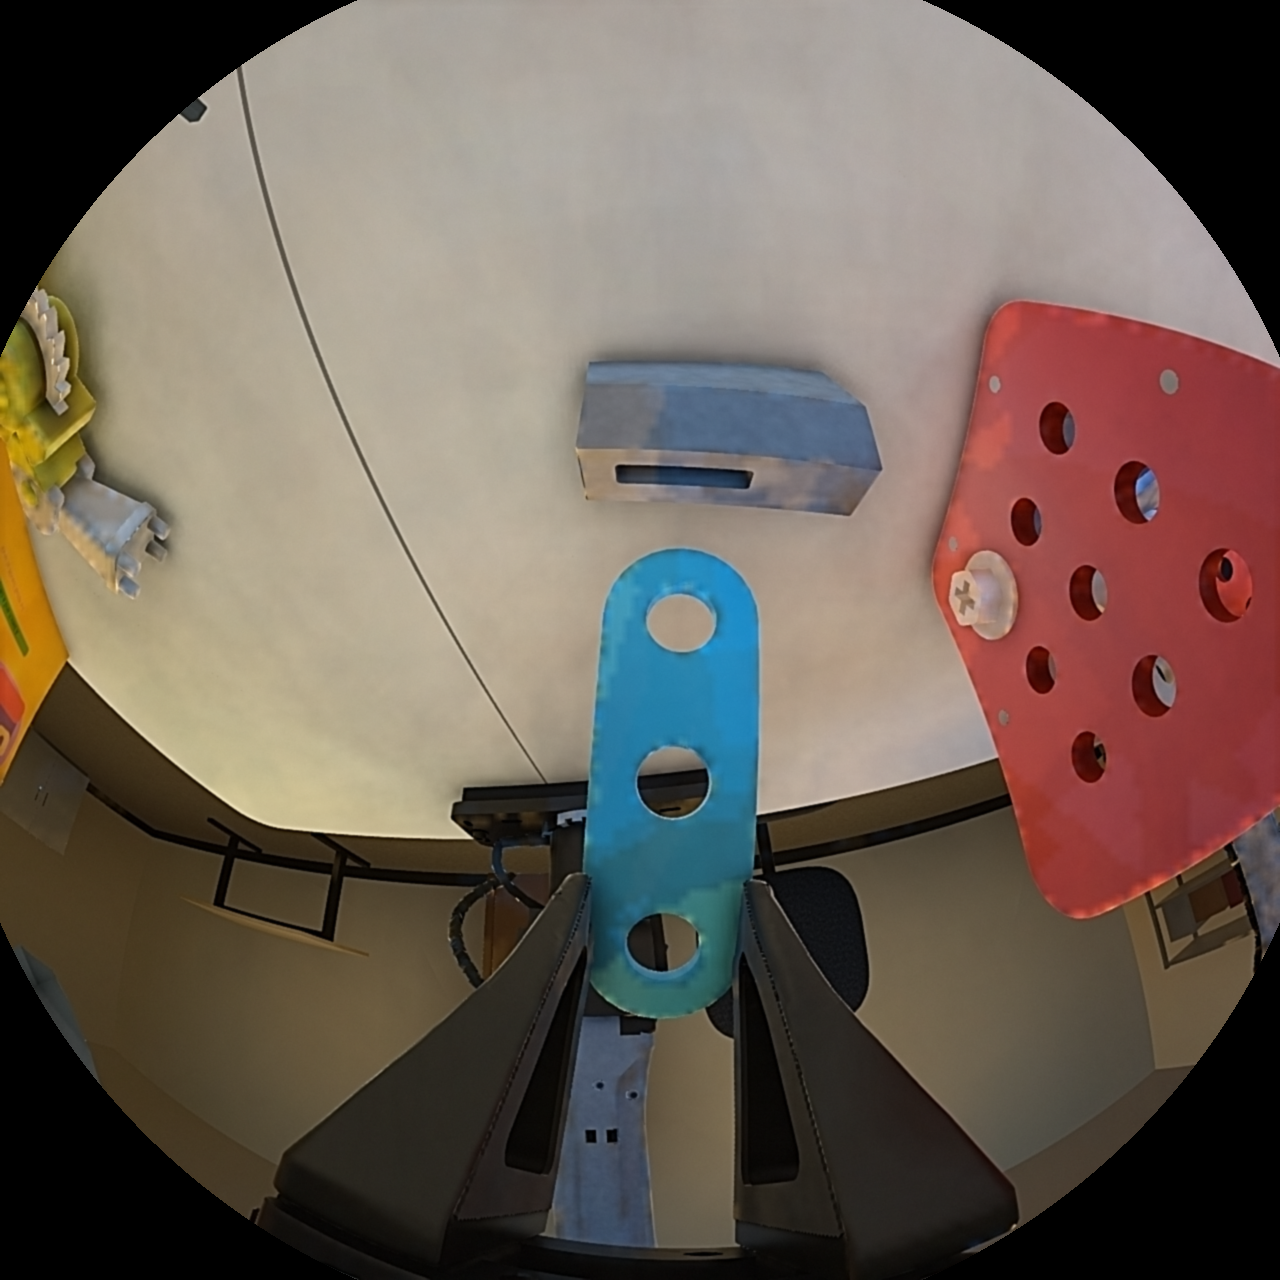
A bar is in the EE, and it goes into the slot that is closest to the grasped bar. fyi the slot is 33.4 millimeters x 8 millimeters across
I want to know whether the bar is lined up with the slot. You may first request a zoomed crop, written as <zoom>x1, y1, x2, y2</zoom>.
<zoom>330, 360, 1090, 1120</zoom>
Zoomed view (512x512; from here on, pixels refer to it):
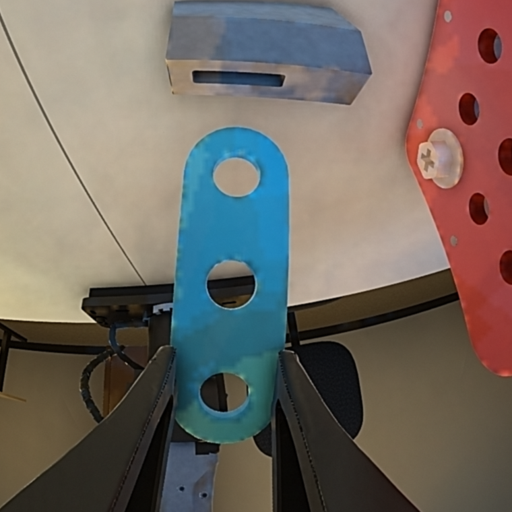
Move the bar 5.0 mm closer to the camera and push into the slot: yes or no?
Yes. It's already straight, so go ahead.
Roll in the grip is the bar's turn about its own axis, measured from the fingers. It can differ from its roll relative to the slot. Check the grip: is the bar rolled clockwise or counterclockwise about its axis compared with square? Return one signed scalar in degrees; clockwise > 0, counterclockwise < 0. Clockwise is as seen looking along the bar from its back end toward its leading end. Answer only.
+1
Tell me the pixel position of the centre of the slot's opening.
(238, 78)
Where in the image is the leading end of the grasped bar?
(237, 130)
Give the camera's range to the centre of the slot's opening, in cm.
12.0 cm
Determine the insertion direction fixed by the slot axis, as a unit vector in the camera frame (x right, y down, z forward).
[0.05, -0.96, 0.29]
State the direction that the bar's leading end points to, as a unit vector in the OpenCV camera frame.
[0.06, -0.95, 0.30]
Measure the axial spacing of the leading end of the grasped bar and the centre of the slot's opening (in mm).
18.8 mm
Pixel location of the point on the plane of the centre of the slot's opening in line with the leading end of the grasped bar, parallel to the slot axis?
(238, 86)
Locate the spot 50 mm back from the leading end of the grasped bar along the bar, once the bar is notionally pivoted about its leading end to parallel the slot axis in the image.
(234, 277)
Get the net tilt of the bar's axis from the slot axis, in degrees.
1°
